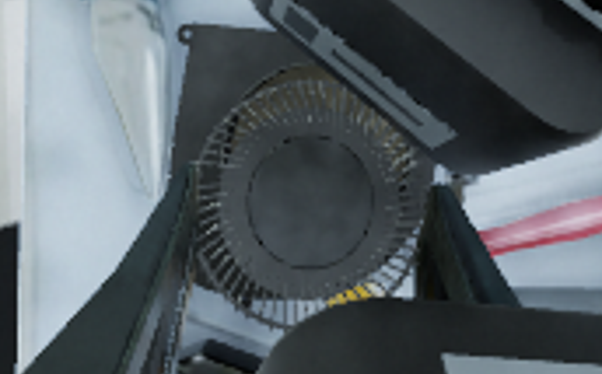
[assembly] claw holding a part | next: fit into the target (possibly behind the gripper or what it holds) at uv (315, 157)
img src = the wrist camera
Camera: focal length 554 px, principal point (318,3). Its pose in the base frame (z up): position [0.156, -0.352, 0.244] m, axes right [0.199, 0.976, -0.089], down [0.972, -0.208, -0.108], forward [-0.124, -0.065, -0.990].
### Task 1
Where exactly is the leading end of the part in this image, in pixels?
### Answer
(309,198)
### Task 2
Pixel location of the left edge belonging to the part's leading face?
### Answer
(189,197)
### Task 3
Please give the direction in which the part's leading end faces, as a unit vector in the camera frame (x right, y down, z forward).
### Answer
[-0.07, 0.27, 0.96]
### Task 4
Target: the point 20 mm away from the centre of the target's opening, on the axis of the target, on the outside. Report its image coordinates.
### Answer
(308,169)
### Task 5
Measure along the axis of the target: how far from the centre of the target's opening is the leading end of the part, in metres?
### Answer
Hard to tell when looking along the axis: roughly 0.0300 to 0.0500 m. A look from the side would help.
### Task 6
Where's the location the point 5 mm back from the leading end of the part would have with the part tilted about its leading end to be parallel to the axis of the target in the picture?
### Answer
(307,203)
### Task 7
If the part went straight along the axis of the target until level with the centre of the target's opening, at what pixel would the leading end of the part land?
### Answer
(323,168)
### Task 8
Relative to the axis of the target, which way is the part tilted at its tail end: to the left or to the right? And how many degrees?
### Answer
Right, 9°
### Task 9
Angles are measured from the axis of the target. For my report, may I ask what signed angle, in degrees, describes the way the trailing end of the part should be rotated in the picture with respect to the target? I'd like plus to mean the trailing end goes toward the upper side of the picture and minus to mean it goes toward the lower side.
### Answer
-9°
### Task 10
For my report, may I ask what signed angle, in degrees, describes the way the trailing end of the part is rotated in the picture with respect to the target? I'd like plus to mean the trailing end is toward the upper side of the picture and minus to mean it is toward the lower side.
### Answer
+9°
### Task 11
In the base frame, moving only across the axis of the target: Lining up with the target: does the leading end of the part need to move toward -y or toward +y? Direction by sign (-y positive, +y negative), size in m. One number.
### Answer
+0.0019
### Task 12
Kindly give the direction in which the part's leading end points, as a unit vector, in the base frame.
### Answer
[0.13, -0.19, -0.97]
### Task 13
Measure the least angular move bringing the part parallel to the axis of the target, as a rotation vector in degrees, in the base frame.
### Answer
[11, 7, 0]
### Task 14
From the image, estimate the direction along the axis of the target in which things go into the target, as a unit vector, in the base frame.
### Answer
[0.00, 0.00, -1.00]
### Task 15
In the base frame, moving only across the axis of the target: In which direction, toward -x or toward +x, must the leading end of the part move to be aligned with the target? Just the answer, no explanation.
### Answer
-x
